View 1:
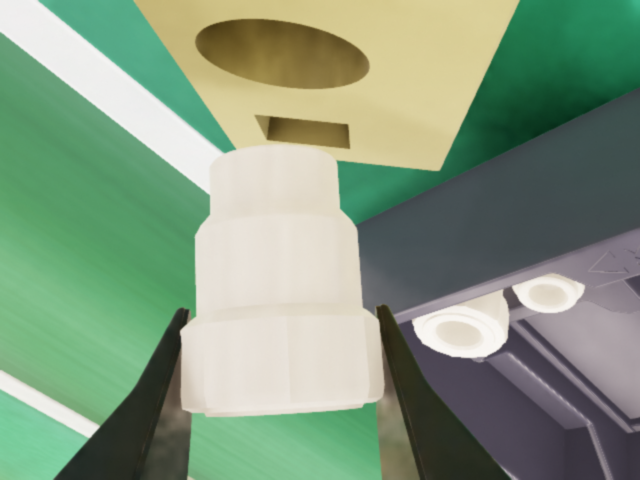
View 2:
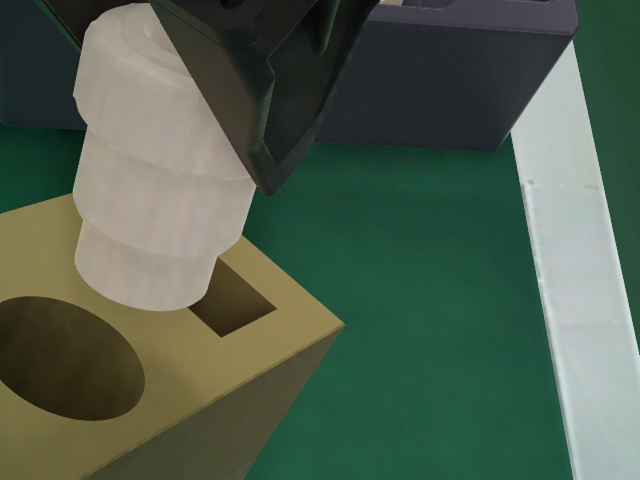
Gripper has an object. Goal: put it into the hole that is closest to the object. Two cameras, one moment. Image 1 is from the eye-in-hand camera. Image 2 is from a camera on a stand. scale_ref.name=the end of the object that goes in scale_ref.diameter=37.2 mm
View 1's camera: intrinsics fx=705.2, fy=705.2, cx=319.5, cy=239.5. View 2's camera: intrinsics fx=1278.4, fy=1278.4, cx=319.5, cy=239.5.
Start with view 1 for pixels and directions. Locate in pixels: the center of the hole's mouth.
(282, 58)

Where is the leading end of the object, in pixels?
(273, 165)

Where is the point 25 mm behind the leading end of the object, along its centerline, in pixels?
(278, 269)

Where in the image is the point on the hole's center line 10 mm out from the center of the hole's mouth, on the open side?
(276, 101)

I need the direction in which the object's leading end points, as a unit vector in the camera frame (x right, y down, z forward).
[-0.06, -0.98, 0.21]

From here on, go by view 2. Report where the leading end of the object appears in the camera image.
(141, 272)

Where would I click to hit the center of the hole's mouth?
(64, 356)

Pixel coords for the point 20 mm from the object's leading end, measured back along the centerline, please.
(162, 196)

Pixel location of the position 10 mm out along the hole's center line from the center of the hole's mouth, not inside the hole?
(81, 323)

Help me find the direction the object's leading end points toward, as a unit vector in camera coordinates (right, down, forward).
[-0.29, 0.83, 0.47]

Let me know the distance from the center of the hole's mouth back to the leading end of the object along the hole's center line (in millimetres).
21.5 mm

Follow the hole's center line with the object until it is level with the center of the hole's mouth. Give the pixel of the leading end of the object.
(103, 342)

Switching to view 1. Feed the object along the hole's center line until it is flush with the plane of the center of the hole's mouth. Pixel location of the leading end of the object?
(285, 78)

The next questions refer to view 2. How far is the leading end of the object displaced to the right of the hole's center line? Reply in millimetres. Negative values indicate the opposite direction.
6.2

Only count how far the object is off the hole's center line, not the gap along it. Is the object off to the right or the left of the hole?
It's off to the right.

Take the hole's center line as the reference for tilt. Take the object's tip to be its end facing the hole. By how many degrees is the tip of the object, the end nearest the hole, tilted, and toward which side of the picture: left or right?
12° to the right

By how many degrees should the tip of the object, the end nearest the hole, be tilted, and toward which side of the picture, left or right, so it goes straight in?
12° to the left

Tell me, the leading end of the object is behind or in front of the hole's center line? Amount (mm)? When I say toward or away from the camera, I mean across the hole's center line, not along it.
behind, 11.2 mm

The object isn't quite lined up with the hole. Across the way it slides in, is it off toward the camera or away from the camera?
away

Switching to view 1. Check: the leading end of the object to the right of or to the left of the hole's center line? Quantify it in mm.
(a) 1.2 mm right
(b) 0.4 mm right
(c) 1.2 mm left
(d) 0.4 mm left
a
